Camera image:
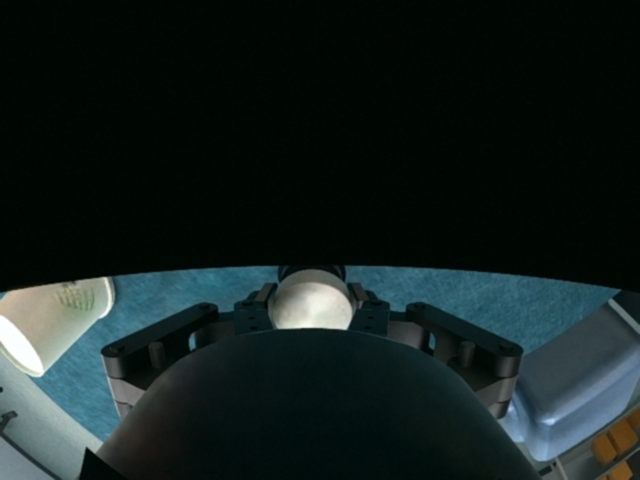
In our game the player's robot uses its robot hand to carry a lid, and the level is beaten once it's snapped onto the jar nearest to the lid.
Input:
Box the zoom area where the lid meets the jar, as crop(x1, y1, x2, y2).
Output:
crop(260, 240, 370, 350)
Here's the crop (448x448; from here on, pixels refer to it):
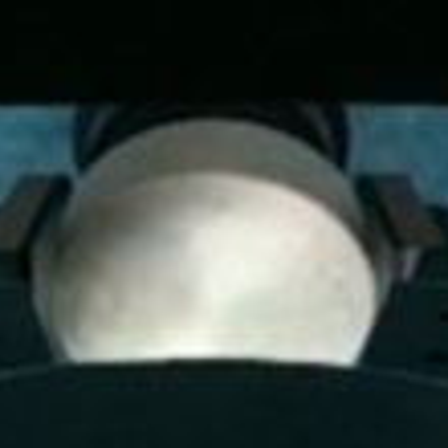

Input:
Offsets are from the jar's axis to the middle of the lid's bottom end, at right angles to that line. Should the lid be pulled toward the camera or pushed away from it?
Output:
pulled

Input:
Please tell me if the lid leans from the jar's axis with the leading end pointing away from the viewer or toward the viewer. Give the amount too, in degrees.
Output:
toward, 1 deg
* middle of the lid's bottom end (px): (213, 248)
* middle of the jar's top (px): (209, 198)
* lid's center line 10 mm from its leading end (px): (213, 297)
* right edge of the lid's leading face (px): (367, 249)
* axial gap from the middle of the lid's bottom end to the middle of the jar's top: 8.8 mm
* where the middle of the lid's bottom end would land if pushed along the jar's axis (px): (213, 210)
